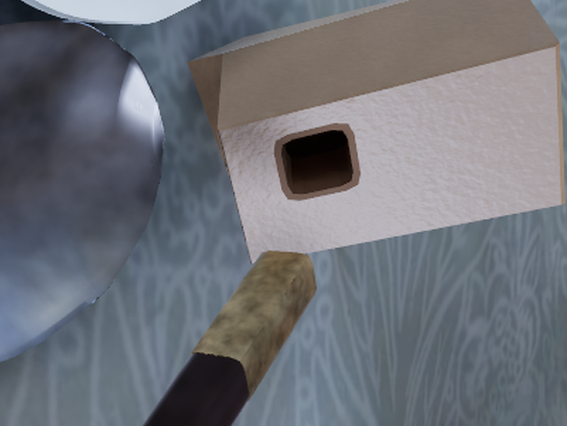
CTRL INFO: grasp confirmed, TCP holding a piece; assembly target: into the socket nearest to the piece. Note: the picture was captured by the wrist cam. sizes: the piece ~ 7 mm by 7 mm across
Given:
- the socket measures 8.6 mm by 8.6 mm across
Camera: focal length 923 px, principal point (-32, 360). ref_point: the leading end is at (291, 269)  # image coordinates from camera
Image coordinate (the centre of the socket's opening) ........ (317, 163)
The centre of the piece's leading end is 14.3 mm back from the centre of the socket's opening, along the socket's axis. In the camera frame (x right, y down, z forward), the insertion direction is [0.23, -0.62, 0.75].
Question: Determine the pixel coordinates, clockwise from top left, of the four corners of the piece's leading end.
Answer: (261, 245), (314, 248), (320, 293), (269, 288)

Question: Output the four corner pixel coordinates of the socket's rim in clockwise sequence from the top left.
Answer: (278, 142), (345, 126), (355, 183), (290, 197)

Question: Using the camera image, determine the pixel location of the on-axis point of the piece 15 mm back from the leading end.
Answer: (244, 340)

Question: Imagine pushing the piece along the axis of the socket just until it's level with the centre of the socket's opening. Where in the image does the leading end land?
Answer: (288, 214)

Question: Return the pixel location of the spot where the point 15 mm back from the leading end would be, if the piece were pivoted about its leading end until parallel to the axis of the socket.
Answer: (294, 337)

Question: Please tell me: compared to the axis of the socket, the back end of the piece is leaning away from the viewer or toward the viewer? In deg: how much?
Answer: 3.0° away

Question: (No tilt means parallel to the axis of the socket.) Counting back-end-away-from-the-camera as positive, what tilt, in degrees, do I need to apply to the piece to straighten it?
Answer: -3.0 degrees

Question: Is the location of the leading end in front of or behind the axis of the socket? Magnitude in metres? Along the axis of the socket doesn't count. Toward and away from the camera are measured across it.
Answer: 0.0074 m behind

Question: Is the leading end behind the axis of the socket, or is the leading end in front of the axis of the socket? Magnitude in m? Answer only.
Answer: 0.0074 m behind

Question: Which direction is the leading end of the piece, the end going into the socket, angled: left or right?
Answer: right

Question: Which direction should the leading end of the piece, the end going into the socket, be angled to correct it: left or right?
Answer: left

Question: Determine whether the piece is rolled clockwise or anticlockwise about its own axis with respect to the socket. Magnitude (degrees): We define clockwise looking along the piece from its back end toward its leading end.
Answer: 2.9° clockwise

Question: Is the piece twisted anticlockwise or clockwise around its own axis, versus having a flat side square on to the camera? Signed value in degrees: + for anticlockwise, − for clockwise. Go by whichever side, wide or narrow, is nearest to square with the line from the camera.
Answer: +33.3
